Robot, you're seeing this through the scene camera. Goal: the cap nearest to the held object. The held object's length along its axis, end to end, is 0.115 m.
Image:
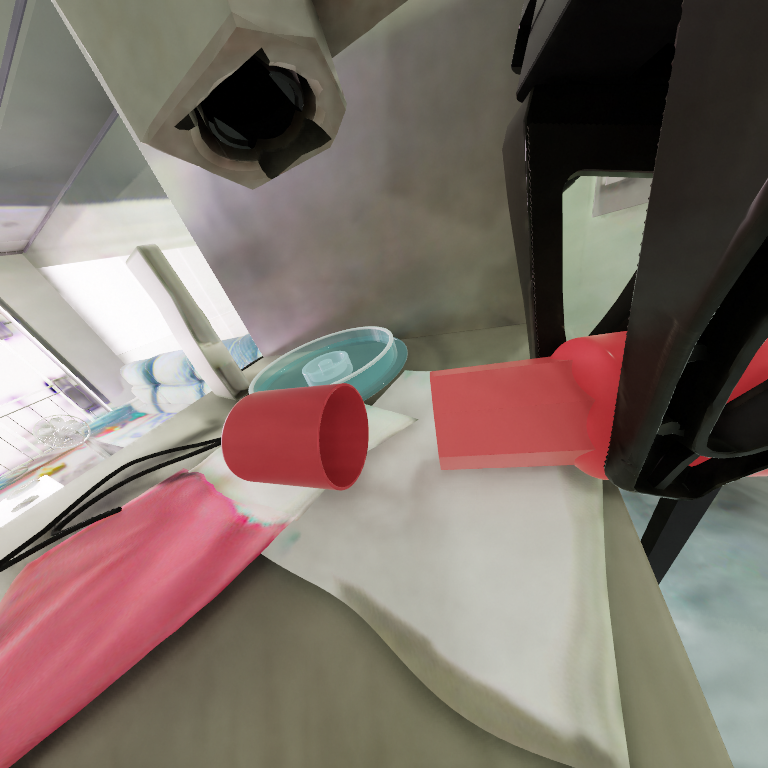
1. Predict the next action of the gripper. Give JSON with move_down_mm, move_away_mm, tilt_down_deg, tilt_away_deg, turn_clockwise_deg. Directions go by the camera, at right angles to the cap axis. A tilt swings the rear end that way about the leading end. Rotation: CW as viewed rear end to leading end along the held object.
{"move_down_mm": 4.4, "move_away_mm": 0.0, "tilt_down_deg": 4, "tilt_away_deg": -7, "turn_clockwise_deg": 0}

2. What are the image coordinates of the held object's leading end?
(434, 418)

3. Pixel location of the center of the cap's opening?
(348, 434)

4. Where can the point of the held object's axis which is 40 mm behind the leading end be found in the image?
(592, 405)

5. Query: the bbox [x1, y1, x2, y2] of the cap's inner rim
[319, 386, 367, 487]

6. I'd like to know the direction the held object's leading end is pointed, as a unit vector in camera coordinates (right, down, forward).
[-0.97, 0.11, 0.21]

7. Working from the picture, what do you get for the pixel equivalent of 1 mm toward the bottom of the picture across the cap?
3.1

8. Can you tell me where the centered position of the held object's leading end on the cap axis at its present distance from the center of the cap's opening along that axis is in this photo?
(435, 434)

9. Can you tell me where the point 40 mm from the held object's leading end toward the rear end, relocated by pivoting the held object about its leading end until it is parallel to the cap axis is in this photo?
(606, 414)

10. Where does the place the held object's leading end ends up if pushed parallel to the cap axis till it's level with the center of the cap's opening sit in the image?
(348, 420)
